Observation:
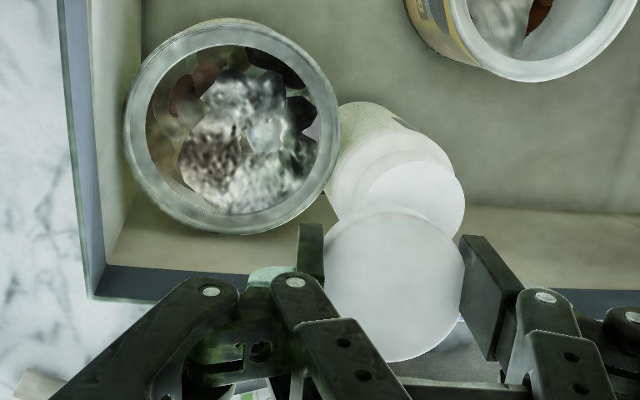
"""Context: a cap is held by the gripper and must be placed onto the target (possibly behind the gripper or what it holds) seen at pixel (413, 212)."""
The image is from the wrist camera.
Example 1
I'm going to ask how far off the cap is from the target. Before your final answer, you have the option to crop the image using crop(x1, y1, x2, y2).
crop(130, 10, 520, 400)
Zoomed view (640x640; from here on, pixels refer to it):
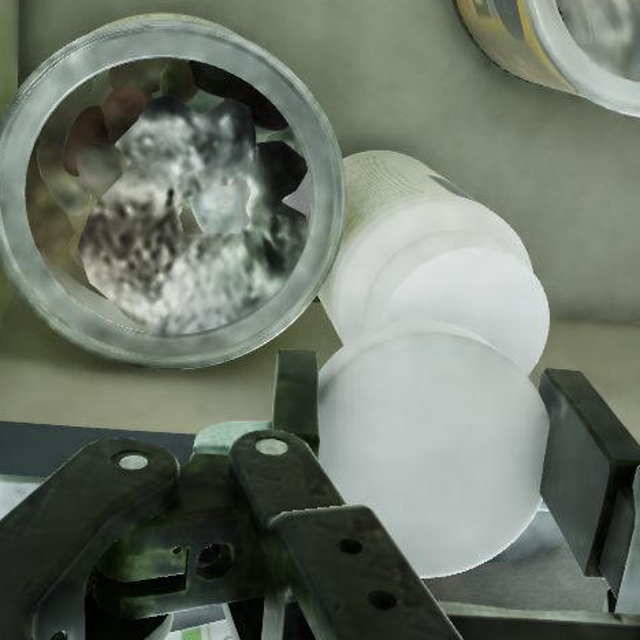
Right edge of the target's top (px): (550, 327)
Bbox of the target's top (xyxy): [377, 248, 550, 412]
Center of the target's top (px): (465, 333)
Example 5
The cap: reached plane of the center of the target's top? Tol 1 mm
No
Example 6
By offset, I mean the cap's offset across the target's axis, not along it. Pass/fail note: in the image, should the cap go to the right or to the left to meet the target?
To the right
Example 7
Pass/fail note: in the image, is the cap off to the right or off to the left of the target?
Off to the left
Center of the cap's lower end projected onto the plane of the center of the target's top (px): (381, 377)
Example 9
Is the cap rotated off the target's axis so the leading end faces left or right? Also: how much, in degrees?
7 degrees right
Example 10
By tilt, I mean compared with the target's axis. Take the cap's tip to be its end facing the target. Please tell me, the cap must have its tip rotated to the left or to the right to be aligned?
To the left.
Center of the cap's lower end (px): (415, 434)
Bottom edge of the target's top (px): (459, 413)
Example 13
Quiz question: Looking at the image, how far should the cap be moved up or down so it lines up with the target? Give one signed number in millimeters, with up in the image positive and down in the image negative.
+10 mm
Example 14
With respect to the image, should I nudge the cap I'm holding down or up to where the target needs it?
up
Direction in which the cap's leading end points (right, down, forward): [-0.04, -0.15, 0.99]
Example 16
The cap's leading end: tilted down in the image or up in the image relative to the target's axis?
Down
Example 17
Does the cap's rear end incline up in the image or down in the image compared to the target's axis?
Up
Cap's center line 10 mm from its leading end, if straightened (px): (429, 460)
